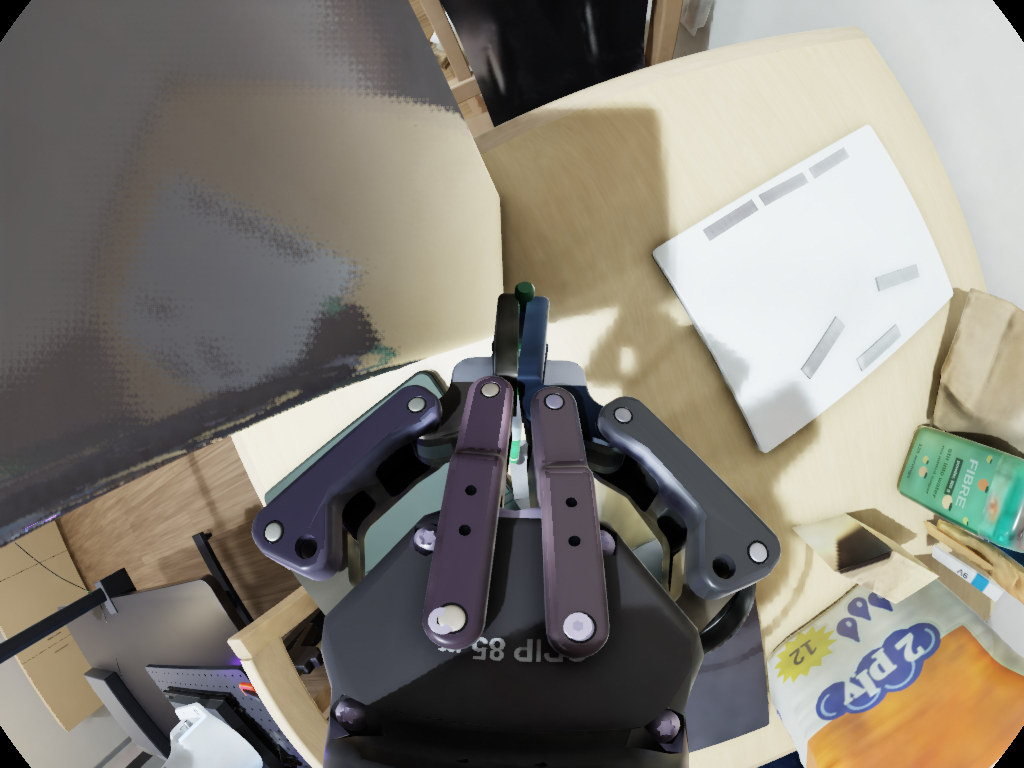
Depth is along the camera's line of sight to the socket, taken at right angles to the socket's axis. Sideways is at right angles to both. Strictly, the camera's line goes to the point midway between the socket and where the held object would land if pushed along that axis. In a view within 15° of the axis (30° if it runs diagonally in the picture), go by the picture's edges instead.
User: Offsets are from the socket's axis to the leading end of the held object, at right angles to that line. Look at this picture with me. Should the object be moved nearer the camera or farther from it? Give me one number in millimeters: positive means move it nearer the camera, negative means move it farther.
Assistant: -2.2 mm

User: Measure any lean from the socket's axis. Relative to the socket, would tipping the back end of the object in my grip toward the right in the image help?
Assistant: No

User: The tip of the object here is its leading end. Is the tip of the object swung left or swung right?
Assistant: It's swung left.

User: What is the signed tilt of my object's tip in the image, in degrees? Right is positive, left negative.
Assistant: -8°

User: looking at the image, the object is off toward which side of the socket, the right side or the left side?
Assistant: the left side

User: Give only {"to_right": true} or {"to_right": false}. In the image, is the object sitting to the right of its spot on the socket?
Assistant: {"to_right": false}
